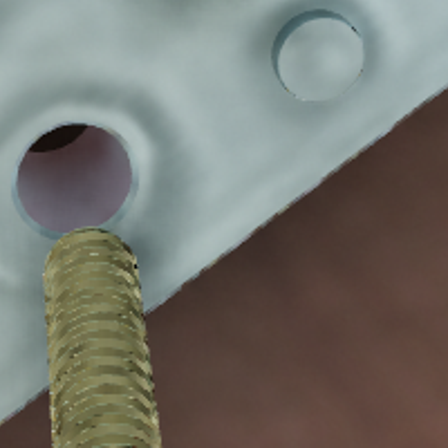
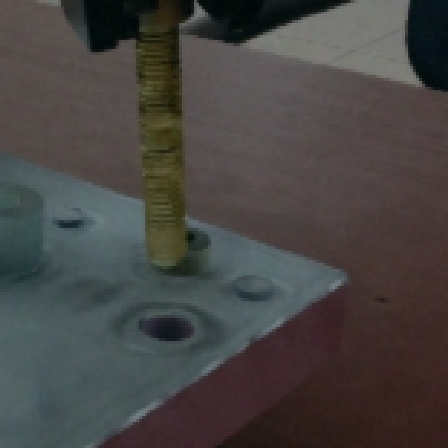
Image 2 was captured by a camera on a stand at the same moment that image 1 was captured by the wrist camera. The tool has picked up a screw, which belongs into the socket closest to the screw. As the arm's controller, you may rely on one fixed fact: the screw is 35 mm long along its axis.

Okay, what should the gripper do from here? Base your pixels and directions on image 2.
Tilt the screw's back end 5° right and 5° to the far side, pivoting on its leading end. Move the screw 0.6 mm right and 0.6 mm to the far side. Then slide it straight in.
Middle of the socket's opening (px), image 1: (75, 181)
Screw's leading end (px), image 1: (89, 259)
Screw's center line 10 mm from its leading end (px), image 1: (99, 361)
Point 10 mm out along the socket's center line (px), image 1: (106, 259)
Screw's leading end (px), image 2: (167, 259)
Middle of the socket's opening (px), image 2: (167, 326)
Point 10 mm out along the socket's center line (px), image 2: (172, 251)
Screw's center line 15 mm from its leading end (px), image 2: (162, 144)
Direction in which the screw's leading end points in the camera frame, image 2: [0.06, 0.88, 0.47]
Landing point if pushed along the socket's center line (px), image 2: (162, 328)
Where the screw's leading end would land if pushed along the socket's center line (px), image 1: (62, 188)

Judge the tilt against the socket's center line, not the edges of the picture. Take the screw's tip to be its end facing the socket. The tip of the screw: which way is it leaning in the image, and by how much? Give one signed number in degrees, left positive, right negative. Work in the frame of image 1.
-8°

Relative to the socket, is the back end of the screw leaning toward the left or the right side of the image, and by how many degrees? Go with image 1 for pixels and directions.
Toward the left side, 8 degrees

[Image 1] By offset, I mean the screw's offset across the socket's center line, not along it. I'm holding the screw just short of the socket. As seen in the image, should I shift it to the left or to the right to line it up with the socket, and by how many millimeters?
To the right, 0.8 mm

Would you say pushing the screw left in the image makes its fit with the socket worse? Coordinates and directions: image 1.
Yes

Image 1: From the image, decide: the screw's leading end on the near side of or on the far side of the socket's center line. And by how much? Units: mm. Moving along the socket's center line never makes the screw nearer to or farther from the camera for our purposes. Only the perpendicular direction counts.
0.1 mm to the far side
